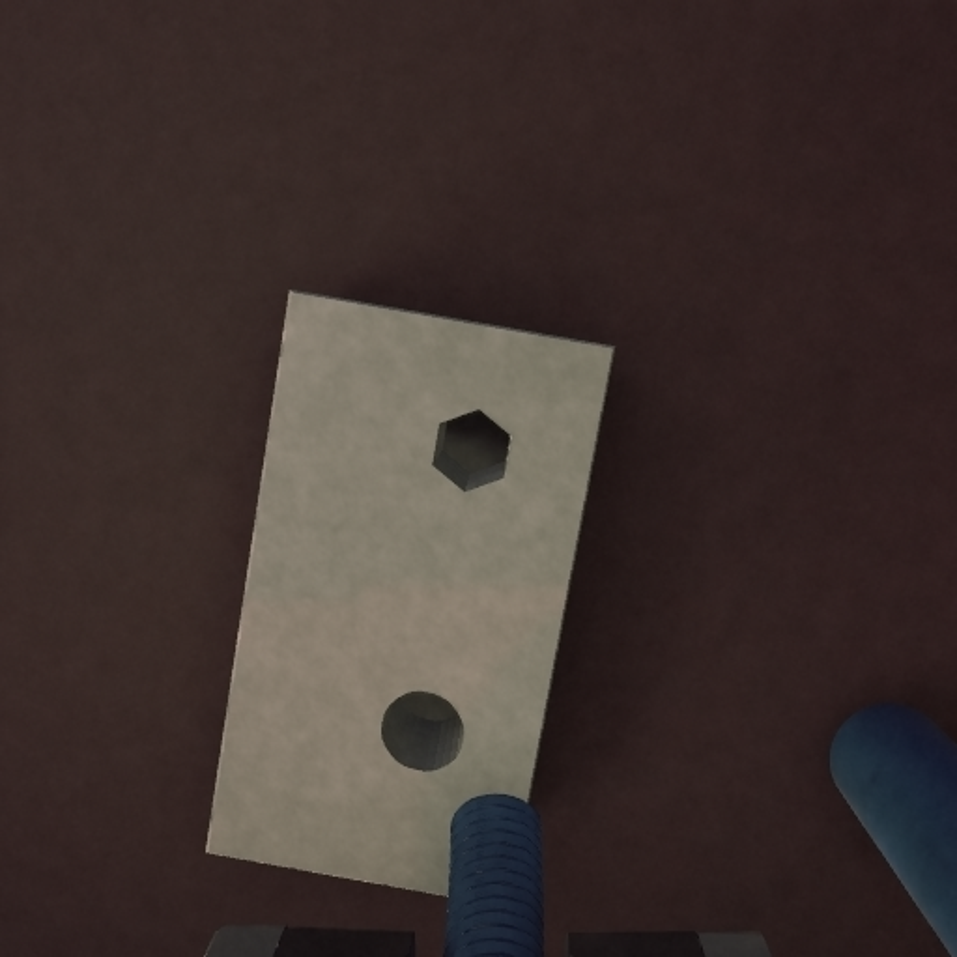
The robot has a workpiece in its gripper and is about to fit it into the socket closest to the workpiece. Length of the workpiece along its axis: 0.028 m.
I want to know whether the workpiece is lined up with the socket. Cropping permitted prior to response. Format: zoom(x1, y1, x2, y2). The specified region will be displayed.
zoom(330, 557, 730, 957)
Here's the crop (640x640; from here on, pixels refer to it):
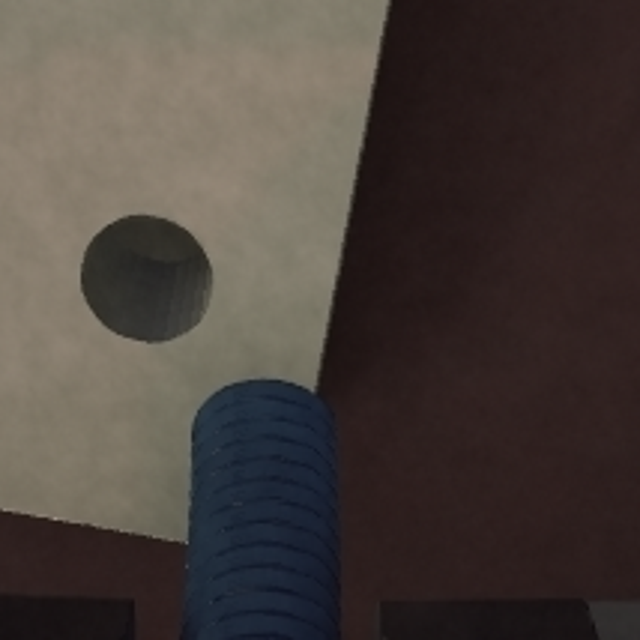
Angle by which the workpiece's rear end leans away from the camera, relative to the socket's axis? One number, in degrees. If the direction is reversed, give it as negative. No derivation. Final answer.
24
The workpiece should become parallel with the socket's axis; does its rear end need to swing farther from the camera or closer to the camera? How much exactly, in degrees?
24° closer
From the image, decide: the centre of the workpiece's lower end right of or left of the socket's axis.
right
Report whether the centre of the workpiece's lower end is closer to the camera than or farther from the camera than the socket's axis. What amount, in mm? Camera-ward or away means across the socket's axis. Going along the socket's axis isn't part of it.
3 mm closer
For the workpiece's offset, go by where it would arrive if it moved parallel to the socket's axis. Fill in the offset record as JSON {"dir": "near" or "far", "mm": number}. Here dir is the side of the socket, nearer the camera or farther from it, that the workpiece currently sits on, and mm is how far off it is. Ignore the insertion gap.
{"dir": "near", "mm": 3}
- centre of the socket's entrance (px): (147, 279)
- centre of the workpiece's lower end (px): (264, 421)
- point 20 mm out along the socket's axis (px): (119, 397)
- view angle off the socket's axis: 21°
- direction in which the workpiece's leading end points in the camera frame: [0.05, -0.51, 0.86]
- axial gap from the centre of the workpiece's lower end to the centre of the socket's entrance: 28 mm
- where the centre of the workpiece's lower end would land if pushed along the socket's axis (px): (271, 251)
